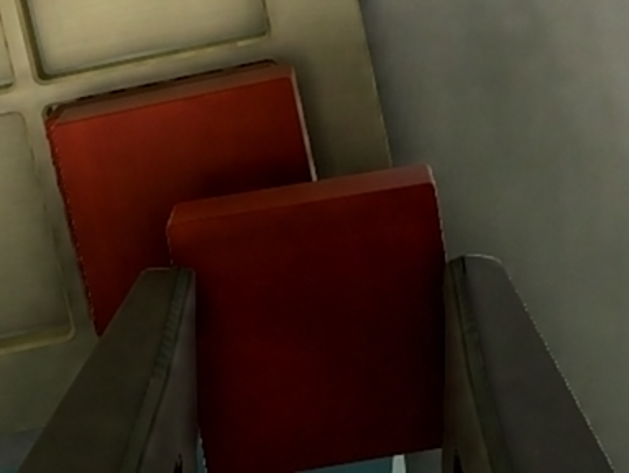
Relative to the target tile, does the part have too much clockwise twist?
Yes.
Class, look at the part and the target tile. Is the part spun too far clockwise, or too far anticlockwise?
clockwise
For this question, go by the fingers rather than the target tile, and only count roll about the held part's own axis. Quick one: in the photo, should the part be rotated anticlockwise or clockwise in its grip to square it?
It should be rotated clockwise in its grip.
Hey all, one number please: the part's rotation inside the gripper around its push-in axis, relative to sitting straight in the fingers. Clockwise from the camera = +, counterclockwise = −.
-9°
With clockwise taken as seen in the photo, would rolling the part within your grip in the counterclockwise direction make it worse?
Yes
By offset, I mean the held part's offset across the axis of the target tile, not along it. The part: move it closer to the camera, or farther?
Closer
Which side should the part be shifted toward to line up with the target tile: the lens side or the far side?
the lens side
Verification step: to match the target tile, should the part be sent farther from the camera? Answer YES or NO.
NO
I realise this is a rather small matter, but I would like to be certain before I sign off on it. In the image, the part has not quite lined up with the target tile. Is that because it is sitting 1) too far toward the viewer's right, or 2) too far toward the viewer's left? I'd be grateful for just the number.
1
